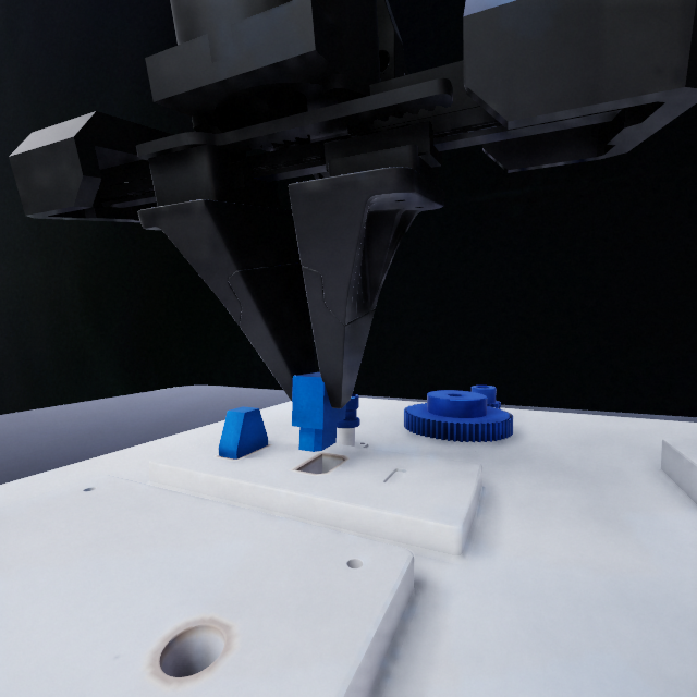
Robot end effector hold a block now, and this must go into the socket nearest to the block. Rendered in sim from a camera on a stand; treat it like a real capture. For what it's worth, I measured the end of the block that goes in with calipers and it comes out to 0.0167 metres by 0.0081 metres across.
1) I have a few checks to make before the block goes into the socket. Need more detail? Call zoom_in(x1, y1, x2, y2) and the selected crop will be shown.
zoom_in(250, 340, 400, 490)
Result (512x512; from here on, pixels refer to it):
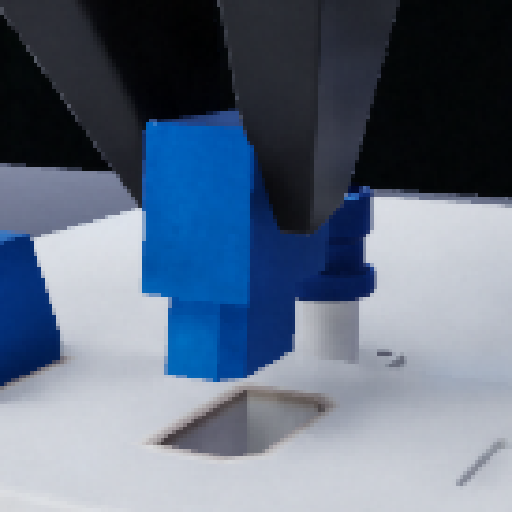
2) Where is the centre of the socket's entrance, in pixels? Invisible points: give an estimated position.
(248, 420)
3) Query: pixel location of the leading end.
(236, 360)
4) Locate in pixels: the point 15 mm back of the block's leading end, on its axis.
(240, 220)
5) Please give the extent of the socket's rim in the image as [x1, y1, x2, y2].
[162, 389, 321, 455]
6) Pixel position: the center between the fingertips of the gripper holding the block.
(233, 217)
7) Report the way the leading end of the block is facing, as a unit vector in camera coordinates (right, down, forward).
[-0.03, 1.00, 0.01]
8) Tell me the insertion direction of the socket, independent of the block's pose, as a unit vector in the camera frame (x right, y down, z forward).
[0.00, 1.00, 0.04]
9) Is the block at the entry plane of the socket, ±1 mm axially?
no
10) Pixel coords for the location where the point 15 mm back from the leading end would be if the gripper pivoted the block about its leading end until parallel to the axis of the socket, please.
(235, 220)
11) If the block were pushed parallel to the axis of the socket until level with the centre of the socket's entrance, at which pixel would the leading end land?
(237, 429)
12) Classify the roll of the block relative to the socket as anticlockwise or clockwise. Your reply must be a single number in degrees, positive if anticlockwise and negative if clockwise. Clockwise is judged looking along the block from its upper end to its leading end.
3
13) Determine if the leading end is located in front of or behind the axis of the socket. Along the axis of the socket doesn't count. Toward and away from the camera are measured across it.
in front
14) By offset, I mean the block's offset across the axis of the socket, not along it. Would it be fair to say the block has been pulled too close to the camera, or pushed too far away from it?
pulled
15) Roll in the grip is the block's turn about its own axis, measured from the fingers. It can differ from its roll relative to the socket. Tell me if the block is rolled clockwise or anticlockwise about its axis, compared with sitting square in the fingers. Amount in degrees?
1° anticlockwise
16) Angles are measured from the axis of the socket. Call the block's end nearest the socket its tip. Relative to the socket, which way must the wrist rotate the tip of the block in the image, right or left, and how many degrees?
Right, 2 degrees
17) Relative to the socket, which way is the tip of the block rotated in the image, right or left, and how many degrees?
Left, 2 degrees
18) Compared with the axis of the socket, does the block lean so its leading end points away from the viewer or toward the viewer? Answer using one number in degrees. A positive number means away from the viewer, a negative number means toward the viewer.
-2
